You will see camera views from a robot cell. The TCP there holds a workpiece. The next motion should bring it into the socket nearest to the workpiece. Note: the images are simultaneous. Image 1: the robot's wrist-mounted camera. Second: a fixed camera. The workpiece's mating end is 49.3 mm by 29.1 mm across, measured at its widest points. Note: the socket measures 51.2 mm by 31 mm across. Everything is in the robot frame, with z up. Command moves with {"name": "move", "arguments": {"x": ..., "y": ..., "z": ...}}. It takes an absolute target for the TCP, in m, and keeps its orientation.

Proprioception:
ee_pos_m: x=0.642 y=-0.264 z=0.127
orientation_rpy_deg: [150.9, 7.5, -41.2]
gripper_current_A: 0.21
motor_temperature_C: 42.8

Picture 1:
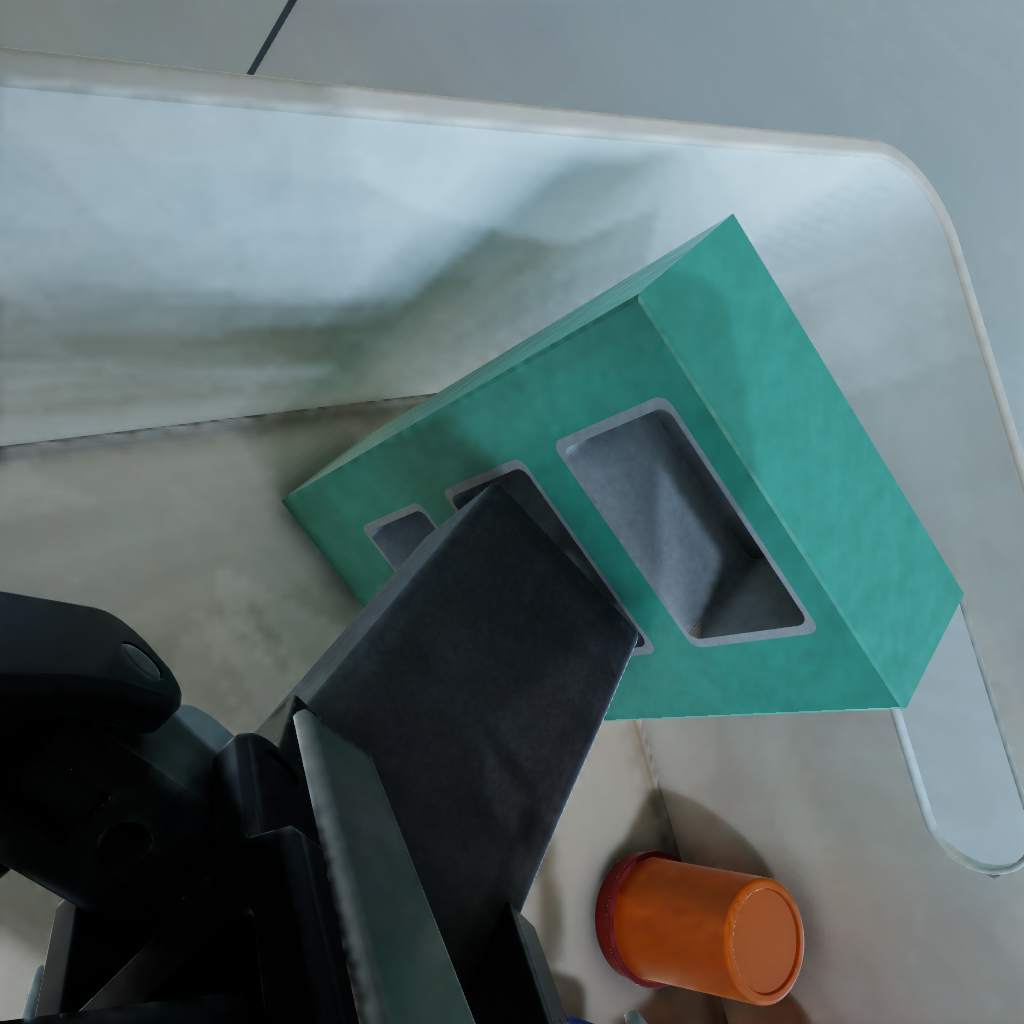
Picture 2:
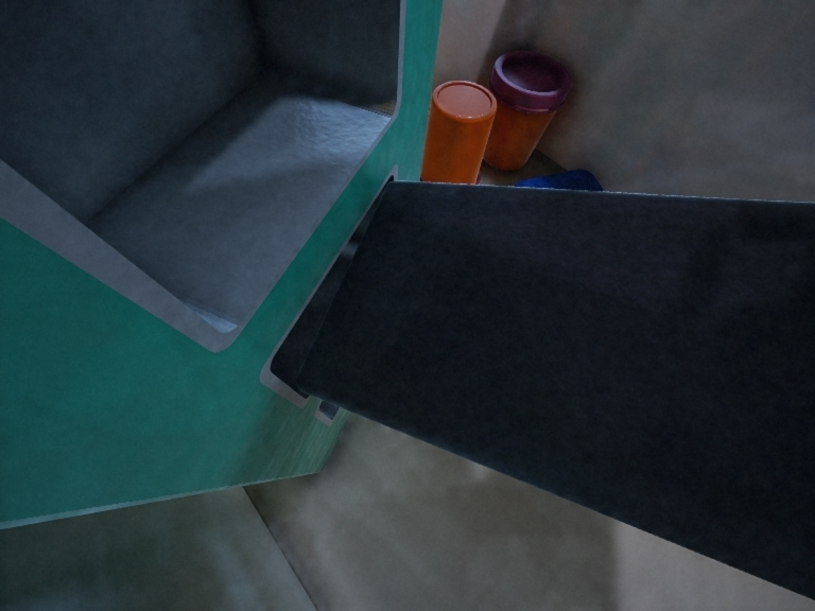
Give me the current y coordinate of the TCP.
-0.264 m

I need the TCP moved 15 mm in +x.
{"name": "move", "arguments": {"x": 0.657, "y": -0.264, "z": 0.127}}
